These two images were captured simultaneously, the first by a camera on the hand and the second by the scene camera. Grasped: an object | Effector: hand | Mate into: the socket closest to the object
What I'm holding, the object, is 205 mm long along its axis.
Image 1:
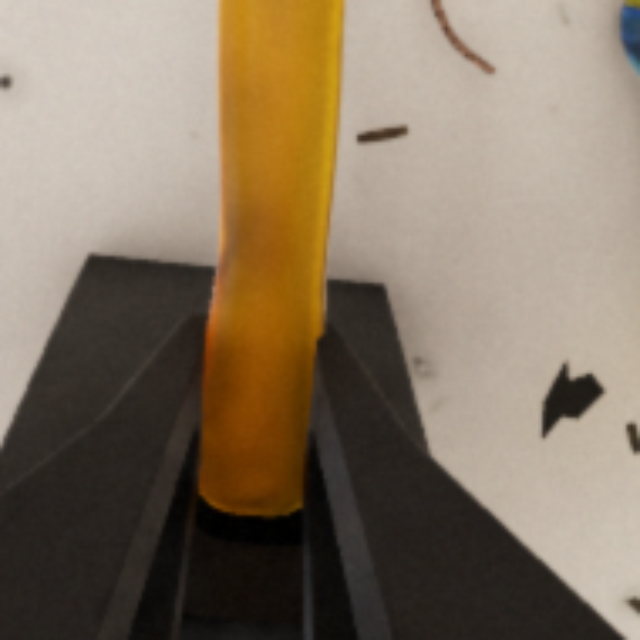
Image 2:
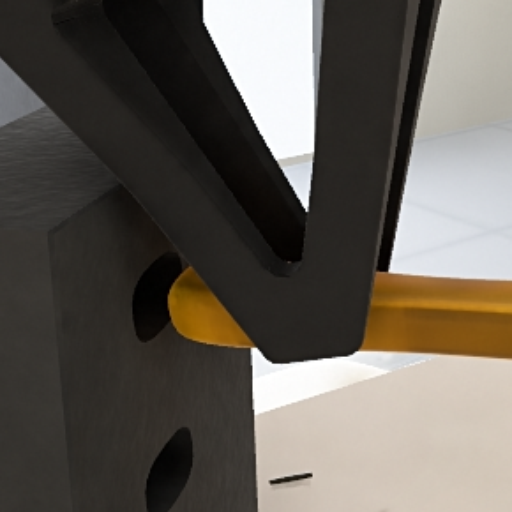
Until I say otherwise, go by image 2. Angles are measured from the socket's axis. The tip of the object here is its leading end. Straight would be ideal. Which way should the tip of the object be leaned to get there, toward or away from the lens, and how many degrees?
Away from the lens, 3°
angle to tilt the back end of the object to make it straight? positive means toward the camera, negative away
+3°
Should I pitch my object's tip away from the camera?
Yes.
